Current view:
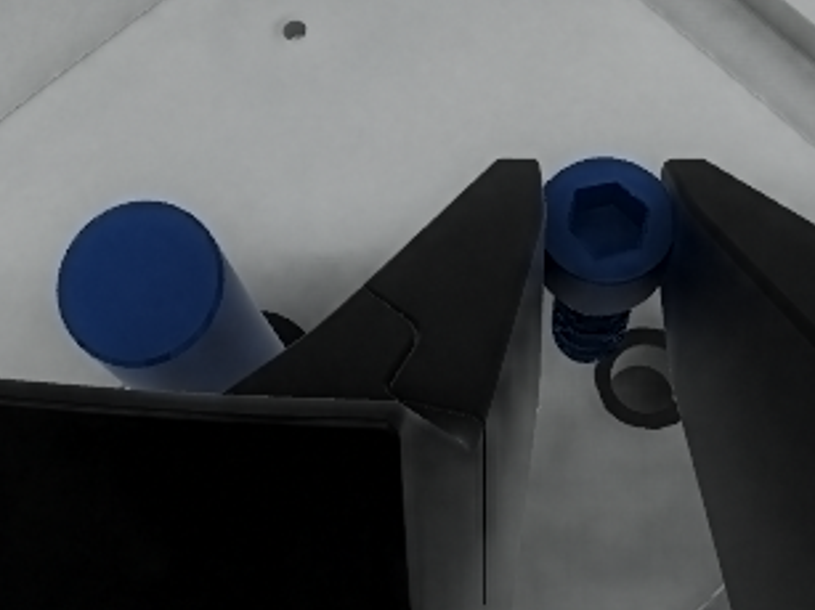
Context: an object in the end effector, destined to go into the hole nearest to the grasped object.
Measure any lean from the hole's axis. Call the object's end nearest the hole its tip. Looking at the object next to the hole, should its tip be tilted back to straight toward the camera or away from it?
Its tip should be tilted back away from the camera.

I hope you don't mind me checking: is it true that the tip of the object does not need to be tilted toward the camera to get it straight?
Yes

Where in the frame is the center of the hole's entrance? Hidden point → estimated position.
(647, 378)

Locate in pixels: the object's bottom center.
(587, 328)

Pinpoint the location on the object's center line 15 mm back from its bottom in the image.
(597, 275)

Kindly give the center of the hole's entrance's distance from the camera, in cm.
14.1 cm

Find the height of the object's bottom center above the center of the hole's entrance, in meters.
0.0136

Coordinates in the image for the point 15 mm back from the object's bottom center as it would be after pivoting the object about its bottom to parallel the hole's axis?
(595, 282)

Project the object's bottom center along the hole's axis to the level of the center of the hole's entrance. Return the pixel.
(581, 362)

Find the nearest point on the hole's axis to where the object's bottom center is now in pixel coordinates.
(659, 345)

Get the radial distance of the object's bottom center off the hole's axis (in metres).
0.0081

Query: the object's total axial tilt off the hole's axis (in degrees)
3
